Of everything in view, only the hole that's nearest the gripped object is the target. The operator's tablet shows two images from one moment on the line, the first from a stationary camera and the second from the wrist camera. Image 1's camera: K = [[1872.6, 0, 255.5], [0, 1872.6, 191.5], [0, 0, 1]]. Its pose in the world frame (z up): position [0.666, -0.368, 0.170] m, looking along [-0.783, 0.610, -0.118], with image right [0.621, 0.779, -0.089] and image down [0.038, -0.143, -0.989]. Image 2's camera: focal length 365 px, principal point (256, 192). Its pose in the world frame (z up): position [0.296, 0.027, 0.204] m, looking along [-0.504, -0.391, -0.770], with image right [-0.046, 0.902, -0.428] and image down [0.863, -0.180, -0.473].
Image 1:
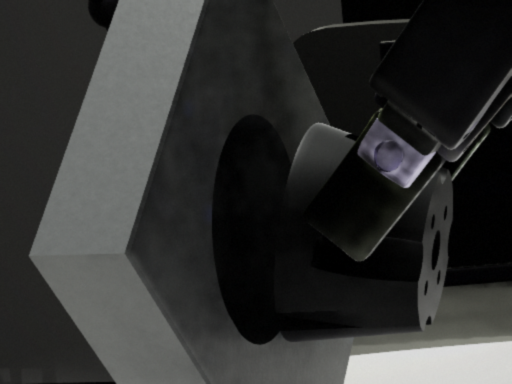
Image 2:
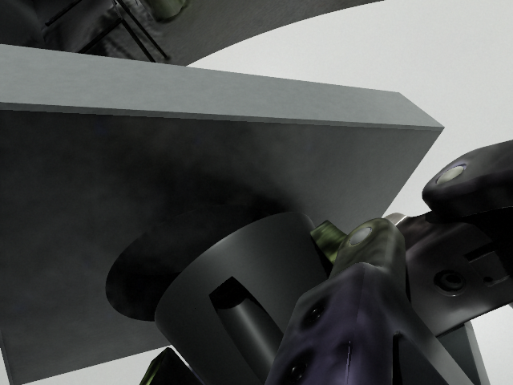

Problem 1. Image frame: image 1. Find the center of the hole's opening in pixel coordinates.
(258, 229)

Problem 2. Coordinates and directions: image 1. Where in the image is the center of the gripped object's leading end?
(305, 232)

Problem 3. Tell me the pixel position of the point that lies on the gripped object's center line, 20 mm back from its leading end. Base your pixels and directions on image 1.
(373, 241)

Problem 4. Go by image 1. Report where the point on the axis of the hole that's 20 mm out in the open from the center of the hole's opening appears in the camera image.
(325, 227)

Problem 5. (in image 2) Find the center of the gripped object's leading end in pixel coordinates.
(240, 275)

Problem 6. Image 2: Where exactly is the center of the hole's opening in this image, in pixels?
(201, 269)

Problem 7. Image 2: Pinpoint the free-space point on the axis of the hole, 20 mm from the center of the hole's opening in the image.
(219, 318)

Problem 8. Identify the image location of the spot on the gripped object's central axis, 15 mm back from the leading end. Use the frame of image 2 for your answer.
(264, 312)

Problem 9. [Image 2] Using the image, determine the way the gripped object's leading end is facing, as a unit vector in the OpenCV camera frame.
[-0.55, -0.68, 0.49]

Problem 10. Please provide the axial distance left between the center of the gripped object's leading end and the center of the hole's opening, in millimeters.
10

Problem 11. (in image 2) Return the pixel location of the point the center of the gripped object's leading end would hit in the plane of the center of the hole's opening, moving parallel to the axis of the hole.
(230, 254)

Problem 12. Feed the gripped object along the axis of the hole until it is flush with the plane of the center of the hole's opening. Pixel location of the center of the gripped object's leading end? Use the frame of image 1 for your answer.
(274, 233)

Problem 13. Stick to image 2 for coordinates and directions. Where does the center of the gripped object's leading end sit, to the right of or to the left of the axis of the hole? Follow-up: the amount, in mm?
12 mm right

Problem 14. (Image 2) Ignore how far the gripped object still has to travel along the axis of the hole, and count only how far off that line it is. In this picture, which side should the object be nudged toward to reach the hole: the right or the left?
It should be nudged toward the left.

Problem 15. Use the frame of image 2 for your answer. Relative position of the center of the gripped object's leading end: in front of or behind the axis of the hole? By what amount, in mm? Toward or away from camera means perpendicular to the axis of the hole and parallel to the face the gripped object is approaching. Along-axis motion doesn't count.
1 mm in front

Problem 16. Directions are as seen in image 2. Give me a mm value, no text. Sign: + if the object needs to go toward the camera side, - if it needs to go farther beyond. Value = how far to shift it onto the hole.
-1

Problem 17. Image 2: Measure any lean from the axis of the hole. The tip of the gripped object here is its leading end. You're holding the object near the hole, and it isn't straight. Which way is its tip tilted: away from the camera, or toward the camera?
toward

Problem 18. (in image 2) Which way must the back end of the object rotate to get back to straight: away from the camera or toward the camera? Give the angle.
Toward the camera, 8°

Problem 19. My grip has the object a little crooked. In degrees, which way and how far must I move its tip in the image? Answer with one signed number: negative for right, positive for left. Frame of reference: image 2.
-9°

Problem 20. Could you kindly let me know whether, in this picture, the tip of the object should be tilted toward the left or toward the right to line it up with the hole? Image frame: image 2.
The tip should be tilted toward the right.

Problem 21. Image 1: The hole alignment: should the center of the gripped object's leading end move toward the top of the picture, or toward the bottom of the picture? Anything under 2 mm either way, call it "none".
none

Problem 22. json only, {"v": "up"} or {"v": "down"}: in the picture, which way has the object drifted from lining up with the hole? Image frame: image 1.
{"v": "down"}

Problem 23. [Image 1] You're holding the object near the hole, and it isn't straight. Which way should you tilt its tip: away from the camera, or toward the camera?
away

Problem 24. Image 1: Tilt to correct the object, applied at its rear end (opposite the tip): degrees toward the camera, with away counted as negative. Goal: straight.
7°
